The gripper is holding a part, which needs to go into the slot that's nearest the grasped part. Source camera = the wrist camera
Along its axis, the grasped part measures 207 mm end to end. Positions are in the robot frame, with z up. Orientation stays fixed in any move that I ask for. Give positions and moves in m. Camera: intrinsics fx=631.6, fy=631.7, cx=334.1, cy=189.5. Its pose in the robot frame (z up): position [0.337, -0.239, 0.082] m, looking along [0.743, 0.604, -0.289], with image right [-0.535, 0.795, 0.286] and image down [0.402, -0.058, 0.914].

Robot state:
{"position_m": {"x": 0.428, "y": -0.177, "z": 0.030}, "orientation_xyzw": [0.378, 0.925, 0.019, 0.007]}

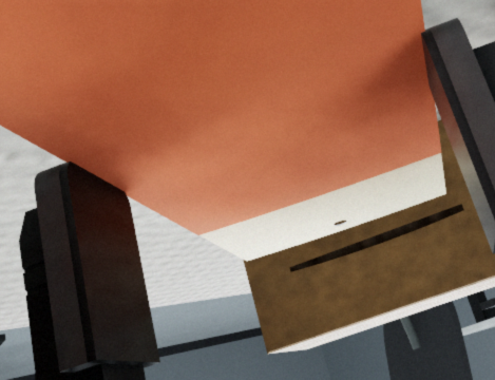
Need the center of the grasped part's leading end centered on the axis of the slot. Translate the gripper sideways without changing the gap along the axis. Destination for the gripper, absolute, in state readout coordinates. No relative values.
{"x": 0.428, "y": -0.177, "z": 0.030}
